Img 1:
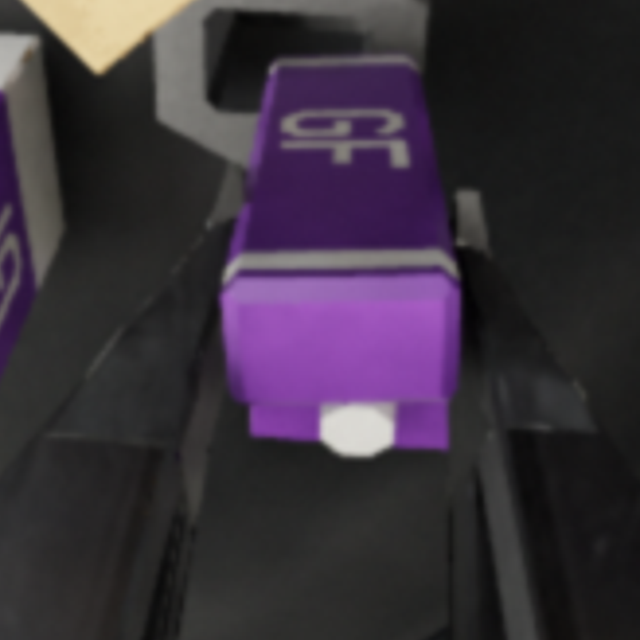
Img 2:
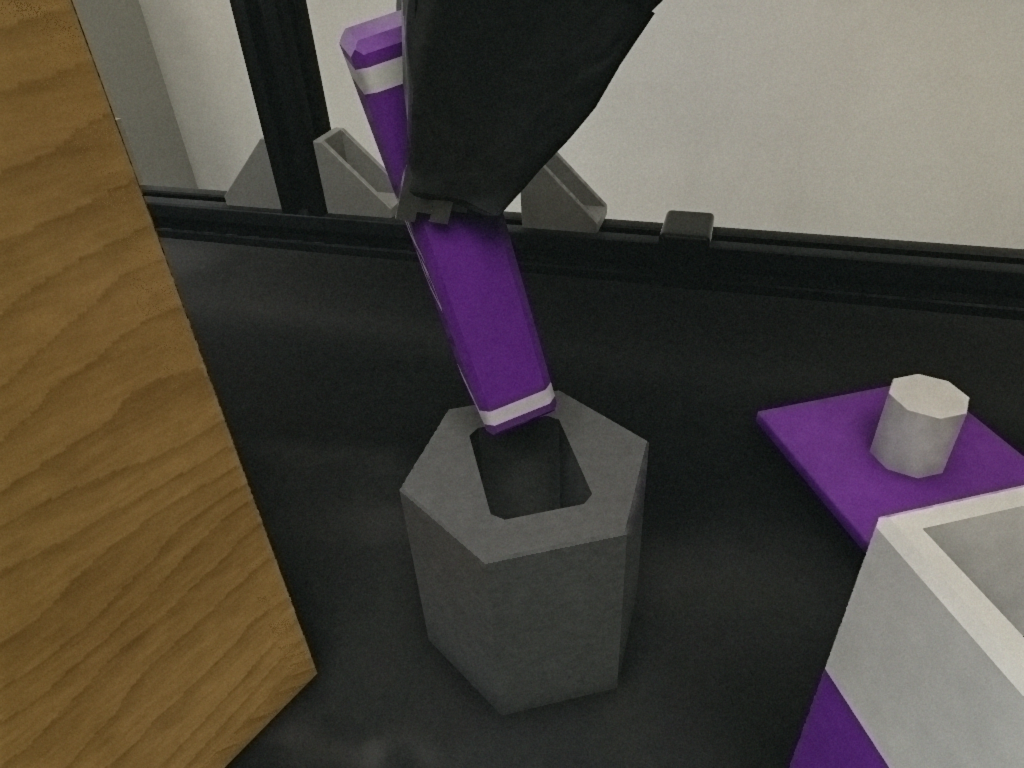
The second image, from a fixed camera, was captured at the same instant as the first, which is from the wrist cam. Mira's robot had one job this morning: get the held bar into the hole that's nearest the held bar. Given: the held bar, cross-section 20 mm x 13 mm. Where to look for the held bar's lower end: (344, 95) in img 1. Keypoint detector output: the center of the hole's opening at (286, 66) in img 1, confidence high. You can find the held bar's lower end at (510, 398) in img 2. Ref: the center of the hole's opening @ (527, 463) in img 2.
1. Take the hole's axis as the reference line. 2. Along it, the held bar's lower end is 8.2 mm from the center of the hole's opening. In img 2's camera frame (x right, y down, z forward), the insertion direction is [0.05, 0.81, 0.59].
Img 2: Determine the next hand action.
Tilt the held bar's tail end 12 deg to the right, pivoting on its leading end. Turn it 5 deg clockwise, as seen from its tail end. Move the held bar 2.4 mm to the right and 8.8 mm nearer to the camera. Then slide it straight in.

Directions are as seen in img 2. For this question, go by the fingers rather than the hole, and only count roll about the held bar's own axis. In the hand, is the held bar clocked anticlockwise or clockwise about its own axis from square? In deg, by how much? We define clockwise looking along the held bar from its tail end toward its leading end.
7 deg anticlockwise

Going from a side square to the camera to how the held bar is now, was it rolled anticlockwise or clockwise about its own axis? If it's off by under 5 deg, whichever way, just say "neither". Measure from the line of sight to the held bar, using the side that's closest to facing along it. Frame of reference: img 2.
Anticlockwise

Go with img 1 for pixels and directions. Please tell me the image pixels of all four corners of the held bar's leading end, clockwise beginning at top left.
(270, 52), (416, 49), (416, 137), (275, 140)

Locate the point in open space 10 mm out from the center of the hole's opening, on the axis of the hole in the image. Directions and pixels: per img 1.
(278, 101)

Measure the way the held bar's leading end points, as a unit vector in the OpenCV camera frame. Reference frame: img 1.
[0.01, -0.35, 0.94]

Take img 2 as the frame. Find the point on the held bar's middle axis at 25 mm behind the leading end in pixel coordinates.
(471, 278)

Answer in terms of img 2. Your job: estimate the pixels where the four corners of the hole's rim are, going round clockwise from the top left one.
(467, 429), (556, 413), (595, 501), (492, 522)

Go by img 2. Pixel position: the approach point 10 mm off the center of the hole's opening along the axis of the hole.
(525, 419)

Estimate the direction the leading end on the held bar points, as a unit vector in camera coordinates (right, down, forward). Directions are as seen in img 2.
[0.25, 0.79, 0.56]

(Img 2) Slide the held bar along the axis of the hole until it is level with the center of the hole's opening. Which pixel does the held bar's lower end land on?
(512, 432)

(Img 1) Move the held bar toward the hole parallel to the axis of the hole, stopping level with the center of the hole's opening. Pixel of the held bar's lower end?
(348, 66)
